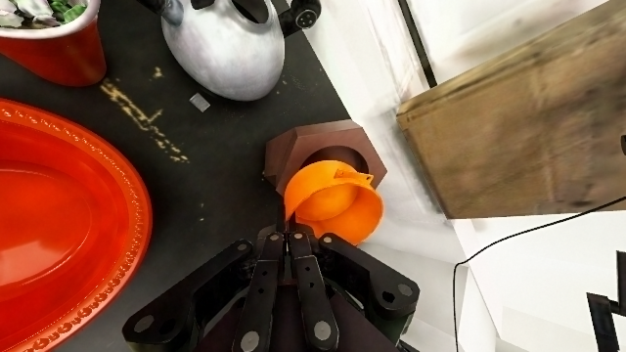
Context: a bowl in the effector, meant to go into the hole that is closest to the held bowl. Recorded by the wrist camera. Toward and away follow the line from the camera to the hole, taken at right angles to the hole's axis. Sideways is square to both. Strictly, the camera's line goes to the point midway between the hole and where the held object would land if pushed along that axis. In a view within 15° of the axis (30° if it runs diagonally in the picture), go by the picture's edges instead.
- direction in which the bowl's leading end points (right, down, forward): [-0.21, -0.55, 0.81]
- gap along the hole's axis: 26.6 mm
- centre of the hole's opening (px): (333, 180)
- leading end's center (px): (322, 192)
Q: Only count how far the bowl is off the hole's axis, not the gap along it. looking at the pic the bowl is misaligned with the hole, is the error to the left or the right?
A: to the left
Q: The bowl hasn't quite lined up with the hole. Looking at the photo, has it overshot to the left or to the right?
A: It has overshot to the left.
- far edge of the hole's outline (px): (343, 206)
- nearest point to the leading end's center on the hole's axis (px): (339, 193)
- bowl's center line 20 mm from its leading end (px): (328, 206)
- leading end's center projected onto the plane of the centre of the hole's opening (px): (318, 179)
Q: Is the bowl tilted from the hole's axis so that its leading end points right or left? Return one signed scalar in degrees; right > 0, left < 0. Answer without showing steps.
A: -1
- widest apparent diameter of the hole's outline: 74 px
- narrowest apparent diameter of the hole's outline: 62 px
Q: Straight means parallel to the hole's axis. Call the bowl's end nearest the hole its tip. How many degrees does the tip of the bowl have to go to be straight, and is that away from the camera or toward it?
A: 5°, away from the camera
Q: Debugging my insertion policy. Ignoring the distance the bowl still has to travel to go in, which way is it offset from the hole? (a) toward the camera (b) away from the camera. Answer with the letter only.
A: a
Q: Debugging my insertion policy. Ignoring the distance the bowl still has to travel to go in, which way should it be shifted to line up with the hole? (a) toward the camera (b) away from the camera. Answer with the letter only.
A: b
